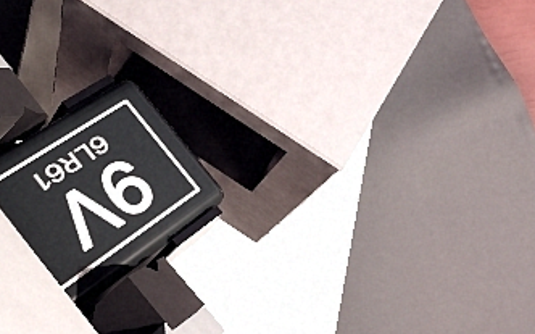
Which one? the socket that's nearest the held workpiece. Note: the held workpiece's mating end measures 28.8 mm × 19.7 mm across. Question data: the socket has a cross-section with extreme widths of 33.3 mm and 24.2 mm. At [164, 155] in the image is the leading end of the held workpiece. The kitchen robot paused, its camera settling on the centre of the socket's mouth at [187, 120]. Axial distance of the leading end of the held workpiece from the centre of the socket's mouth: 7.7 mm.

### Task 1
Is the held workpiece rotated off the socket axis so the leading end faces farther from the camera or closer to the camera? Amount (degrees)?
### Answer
14 degrees farther
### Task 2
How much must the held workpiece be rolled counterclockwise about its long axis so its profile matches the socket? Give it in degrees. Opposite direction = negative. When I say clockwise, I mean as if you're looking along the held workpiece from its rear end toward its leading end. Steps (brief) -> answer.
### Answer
Across its leading end, its midline runs from [112, 91] to [218, 221]
Matched to the socket, that would run from [112, 93] to [219, 220]
So it's rolled about 2° clockwise
So: +2
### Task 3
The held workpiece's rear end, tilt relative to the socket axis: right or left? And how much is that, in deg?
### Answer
18 degrees left
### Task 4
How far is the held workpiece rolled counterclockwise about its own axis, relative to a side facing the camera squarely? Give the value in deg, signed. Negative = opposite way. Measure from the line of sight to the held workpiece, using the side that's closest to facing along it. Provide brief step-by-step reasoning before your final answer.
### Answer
Across its leading end, its midline runs from [112, 91] to [218, 221]
Square to the camera, that would run from [117, 85] to [212, 225]
So it's rolled about 10° counterclockwise
So: +10
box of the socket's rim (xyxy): [102, 39, 287, 192]
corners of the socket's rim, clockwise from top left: [115, 39], [287, 152], [251, 192], [102, 93]
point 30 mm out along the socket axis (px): [90, 262]
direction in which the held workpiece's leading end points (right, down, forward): [0.70, -0.46, 0.55]
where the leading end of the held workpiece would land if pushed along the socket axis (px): [188, 121]
